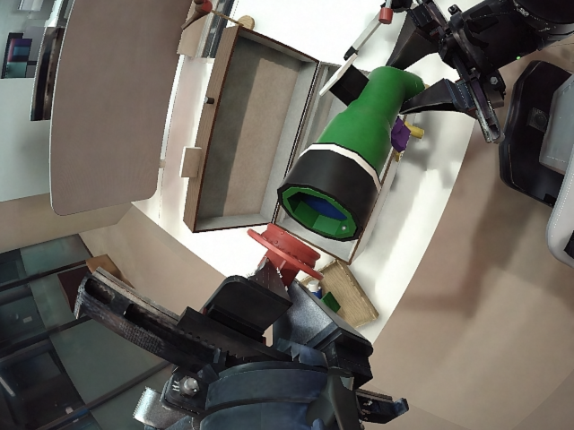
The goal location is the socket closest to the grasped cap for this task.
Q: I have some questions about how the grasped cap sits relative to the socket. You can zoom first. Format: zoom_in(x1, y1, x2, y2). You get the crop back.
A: zoom_in(240, 150, 380, 290)
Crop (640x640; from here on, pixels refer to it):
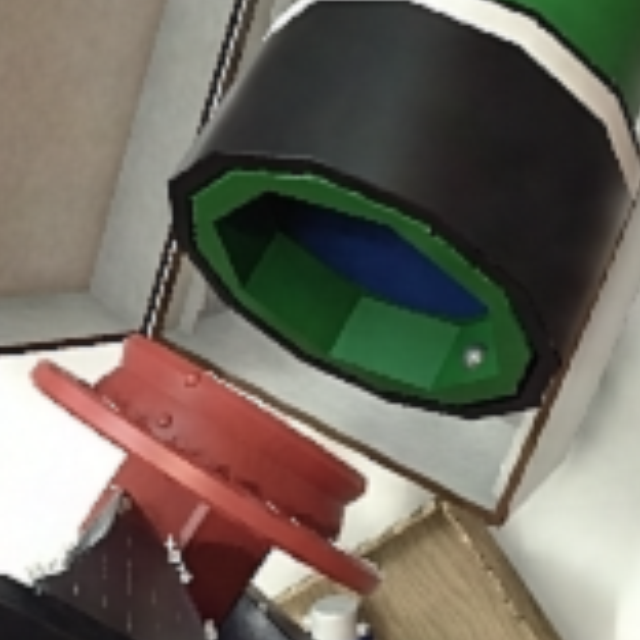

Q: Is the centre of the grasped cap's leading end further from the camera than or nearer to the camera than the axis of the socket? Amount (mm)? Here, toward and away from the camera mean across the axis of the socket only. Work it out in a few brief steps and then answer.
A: Leading end at (251, 406), socket at (354, 297)
Gap along the axis ≈ 18.1 mm
Pushed straight in, it lands at (309, 306)
Its miss has a component of 29.6 px further from the camera
Scale that way ≈ 2.93 px/mm
Offset = 29.6 / 2.93 = 10.1 mm
So: further, 10.1 mm

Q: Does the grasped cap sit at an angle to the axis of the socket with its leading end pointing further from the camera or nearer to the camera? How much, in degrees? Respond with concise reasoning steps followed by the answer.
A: If it were straight, the grasped cap would be seen about 71° from end-on
It's seen about 88° from end-on
Its back end leans 88 - 71 = 17° further from the camera, so its leading end points nearer to the camera
So: nearer, 17 degrees

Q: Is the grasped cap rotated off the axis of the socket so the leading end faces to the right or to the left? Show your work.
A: Leading end at (251, 406)
20 mm back along its center line: (175, 524)
If it were straight, that would be at (182, 524)
The difference has a component of 7.0 px to the left
At about 7.15 px/mm, that's 7.0 / 7.15 = 1.0 mm
Its back end leans asin(1.0 / 20) = 3° that way, so its leading end points to the right
So: right
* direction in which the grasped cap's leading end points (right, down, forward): [0.54, -0.84, 0.09]
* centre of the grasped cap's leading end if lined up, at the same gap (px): (295, 403)
